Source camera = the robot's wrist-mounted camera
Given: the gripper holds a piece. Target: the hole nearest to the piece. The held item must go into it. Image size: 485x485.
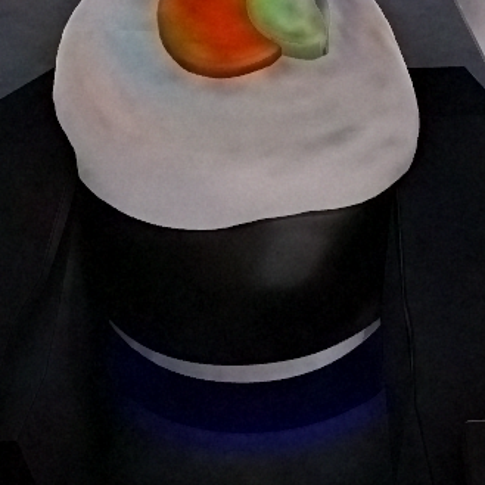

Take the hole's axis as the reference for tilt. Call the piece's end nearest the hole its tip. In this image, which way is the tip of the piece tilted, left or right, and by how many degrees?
Right, 8 degrees
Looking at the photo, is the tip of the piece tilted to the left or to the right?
To the right.
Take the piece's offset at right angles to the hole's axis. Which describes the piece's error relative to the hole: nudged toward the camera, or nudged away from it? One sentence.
It's nudged away from the camera.
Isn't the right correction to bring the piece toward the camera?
Yes
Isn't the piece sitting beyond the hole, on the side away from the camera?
Yes
